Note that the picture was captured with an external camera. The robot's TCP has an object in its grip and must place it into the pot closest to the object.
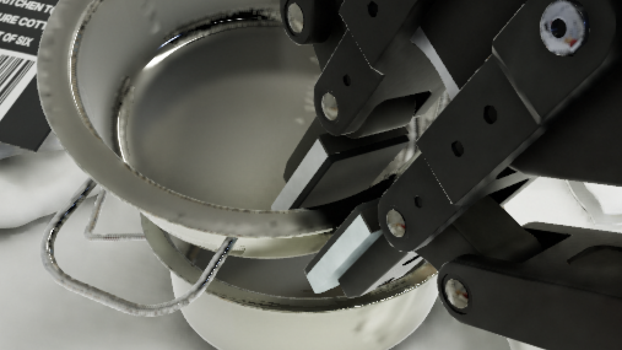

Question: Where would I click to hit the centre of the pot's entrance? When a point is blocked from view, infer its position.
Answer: (316, 192)
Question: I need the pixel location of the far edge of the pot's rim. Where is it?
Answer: (313, 119)
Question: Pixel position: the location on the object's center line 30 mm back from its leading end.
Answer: (274, 56)
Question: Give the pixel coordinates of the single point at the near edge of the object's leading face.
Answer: (271, 258)
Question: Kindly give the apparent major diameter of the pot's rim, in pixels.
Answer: 295 px
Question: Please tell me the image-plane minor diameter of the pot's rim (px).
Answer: 177 px
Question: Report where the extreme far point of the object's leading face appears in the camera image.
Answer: (279, 21)
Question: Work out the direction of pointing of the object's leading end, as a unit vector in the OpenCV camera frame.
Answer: [-0.25, 0.50, 0.83]
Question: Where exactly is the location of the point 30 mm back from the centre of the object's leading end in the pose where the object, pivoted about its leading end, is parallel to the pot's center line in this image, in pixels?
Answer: (274, 28)
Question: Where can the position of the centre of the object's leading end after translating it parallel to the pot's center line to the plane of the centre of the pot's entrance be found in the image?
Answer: (277, 194)
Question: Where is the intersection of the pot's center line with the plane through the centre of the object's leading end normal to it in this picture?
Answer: (318, 125)
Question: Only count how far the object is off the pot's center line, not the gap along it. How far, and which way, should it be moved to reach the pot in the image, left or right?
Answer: 12.1 mm right
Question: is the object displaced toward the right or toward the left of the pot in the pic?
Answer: toward the left
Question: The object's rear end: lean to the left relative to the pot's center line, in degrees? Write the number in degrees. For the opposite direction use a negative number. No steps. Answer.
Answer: -1
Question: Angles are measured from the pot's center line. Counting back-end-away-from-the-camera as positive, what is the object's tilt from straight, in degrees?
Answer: -23 degrees
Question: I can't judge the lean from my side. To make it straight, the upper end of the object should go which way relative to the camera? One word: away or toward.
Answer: away
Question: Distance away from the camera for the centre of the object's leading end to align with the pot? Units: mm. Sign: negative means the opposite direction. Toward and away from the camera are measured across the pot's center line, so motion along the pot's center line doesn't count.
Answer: +1.0
